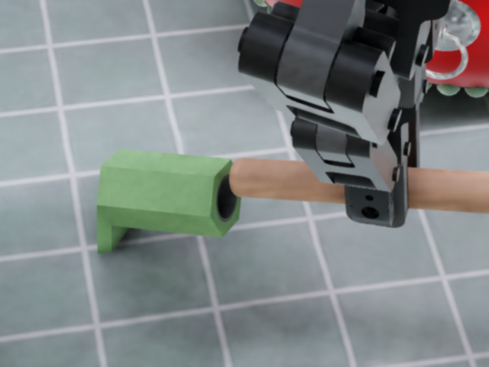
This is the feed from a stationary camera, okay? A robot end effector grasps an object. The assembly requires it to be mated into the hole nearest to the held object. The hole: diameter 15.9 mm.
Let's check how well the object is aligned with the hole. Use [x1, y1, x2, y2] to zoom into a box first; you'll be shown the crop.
[170, 70, 330, 230]
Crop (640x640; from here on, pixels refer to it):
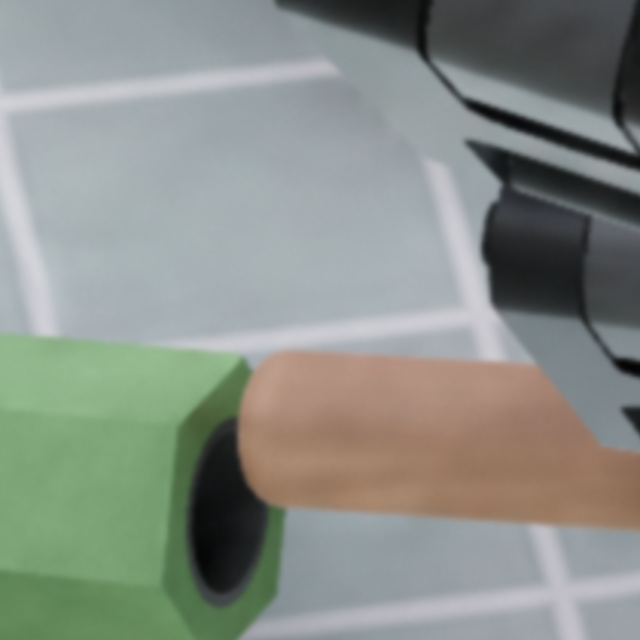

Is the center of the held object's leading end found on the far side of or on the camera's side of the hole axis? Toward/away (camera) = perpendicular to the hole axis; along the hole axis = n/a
camera's side

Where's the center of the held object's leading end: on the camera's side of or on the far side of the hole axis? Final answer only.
camera's side
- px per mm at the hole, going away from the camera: 4.4
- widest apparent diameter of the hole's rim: 164 px
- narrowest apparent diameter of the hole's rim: 70 px
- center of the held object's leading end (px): [255, 426]

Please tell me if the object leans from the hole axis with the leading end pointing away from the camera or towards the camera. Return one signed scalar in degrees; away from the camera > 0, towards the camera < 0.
-5

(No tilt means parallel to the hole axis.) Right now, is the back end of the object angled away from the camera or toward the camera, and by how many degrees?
Away from the camera, 5 degrees
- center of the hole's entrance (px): [228, 512]
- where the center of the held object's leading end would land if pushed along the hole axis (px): [212, 422]
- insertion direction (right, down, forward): [-0.90, -0.08, 0.42]
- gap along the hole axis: 4.6 mm

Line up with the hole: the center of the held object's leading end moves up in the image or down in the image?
down

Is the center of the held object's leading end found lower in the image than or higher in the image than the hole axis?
higher
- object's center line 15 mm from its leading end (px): [402, 435]
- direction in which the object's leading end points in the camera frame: [-0.94, -0.06, 0.33]
